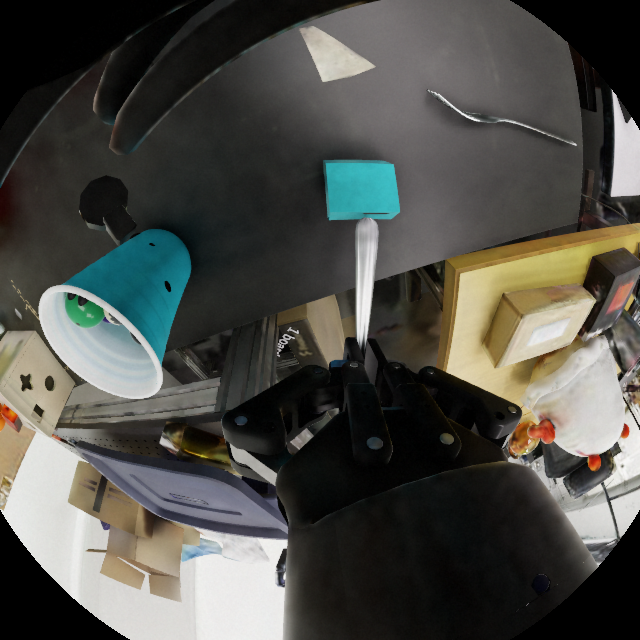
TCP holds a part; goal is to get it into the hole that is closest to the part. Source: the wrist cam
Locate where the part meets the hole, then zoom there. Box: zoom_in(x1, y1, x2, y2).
zoom_in(320, 190, 430, 300)
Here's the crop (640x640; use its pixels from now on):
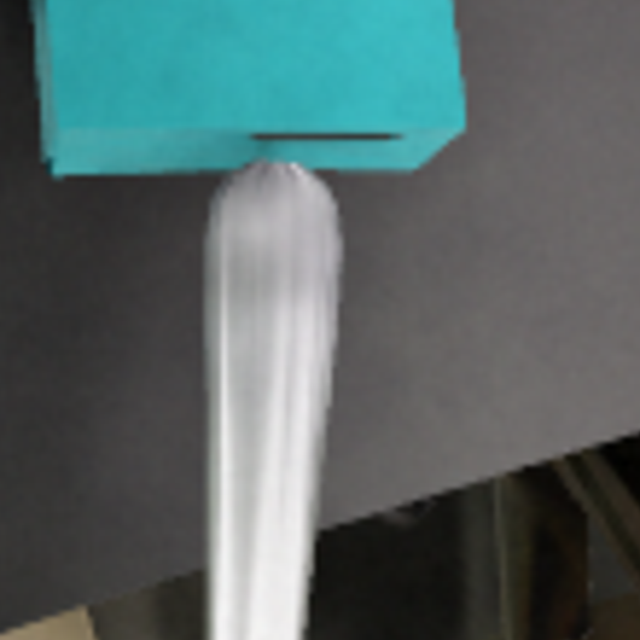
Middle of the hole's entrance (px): (327, 137)
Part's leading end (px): (275, 162)
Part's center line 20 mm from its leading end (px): (272, 338)
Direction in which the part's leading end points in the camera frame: [0.03, -0.99, -0.17]
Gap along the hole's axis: 3 mm
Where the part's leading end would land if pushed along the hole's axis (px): (273, 140)
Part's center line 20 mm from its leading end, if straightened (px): (290, 337)

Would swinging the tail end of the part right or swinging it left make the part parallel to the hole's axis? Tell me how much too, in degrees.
5.9 degrees right

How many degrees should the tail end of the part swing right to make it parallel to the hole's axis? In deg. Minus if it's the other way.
5.9

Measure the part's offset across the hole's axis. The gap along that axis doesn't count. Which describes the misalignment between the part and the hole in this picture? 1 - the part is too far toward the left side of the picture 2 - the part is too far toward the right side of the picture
1

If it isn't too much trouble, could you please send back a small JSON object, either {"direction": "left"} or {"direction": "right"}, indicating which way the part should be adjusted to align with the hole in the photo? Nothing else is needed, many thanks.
{"direction": "right"}
